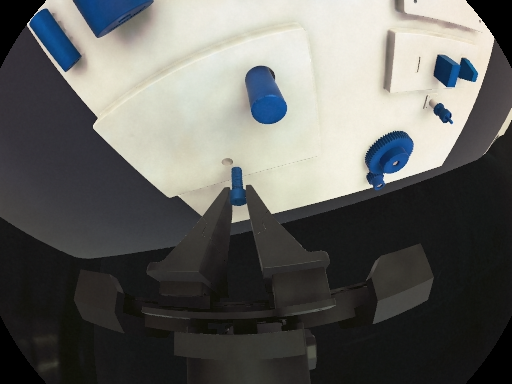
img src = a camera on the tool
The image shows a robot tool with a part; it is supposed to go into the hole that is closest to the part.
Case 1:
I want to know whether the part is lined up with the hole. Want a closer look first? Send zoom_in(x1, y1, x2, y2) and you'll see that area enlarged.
zoom_in(190, 110, 290, 210)
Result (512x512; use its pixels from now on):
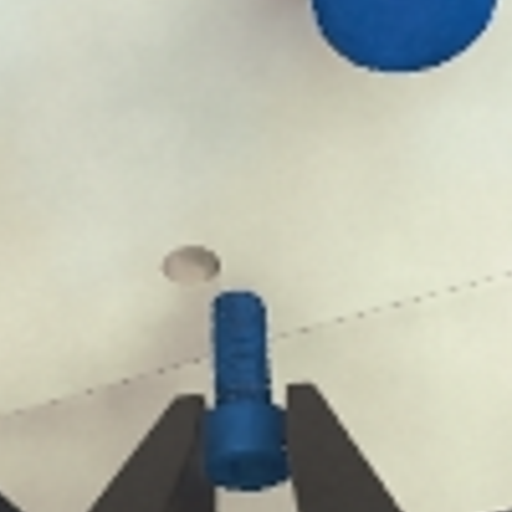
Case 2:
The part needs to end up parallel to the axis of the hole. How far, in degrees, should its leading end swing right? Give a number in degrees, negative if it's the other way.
0
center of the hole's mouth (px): (190, 267)
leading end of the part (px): (238, 305)
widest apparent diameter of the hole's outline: 57 px
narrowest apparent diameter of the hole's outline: 39 px
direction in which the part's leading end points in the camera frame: [-0.11, -0.86, 0.50]
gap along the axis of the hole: 10 mm
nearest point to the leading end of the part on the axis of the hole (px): (192, 318)
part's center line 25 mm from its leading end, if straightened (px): (249, 447)
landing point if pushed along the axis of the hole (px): (235, 254)
